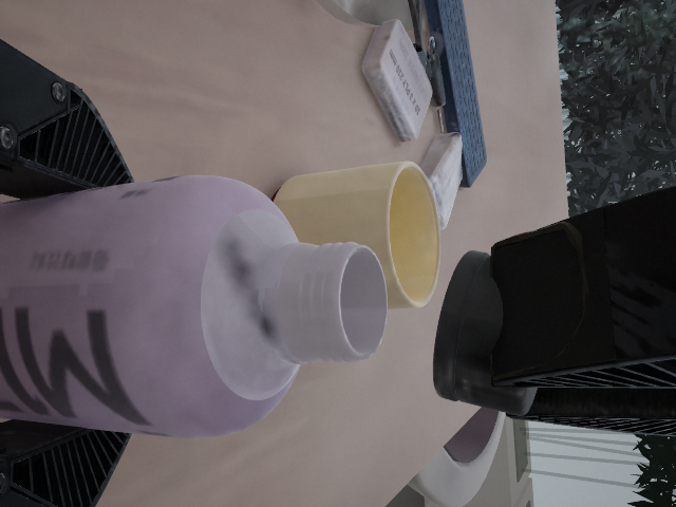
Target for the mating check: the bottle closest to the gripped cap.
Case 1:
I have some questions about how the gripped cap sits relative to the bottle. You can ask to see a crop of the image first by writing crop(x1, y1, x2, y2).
crop(280, 200, 510, 430)
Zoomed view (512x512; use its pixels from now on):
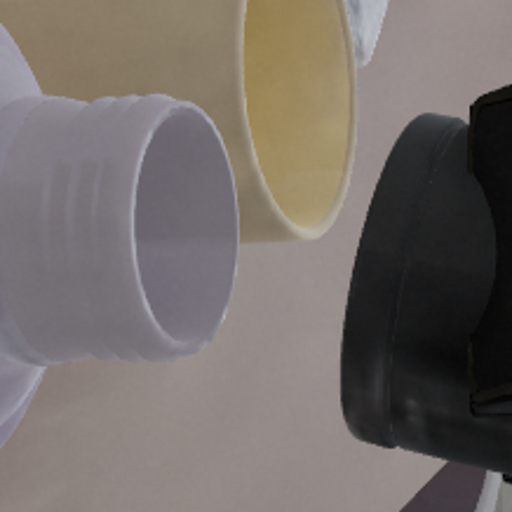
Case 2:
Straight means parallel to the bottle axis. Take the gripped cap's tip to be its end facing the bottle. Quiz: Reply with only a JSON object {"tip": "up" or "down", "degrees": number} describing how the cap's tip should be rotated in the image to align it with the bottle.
{"tip": "down", "degrees": 12}
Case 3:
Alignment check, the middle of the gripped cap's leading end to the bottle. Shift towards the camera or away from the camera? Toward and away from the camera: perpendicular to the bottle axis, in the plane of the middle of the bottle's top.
towards
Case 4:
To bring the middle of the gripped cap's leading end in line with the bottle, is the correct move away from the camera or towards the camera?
towards
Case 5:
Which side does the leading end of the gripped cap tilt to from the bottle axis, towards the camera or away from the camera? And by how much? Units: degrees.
4 degrees towards
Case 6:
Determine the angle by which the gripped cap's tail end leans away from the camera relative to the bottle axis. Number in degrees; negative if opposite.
4
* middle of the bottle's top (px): (188, 227)
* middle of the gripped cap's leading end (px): (392, 274)
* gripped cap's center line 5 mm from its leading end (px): (445, 286)
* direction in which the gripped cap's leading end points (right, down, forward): [-0.89, -0.18, 0.42]
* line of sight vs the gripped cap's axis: 77 degrees
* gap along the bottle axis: 17 mm
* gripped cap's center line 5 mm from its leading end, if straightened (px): (445, 274)
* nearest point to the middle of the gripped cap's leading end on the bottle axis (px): (366, 225)
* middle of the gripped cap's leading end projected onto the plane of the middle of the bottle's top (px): (220, 273)
